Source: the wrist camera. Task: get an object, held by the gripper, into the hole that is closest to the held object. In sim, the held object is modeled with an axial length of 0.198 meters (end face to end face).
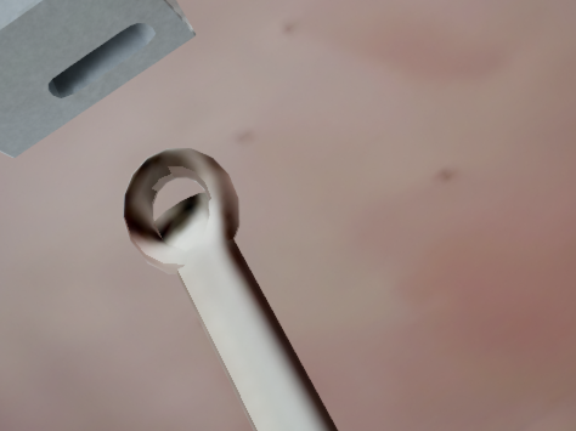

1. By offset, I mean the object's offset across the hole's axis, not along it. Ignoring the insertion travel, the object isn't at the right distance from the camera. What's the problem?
It's too far from the camera.

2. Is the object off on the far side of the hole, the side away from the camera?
Yes

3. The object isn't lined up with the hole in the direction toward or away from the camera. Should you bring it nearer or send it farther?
Nearer
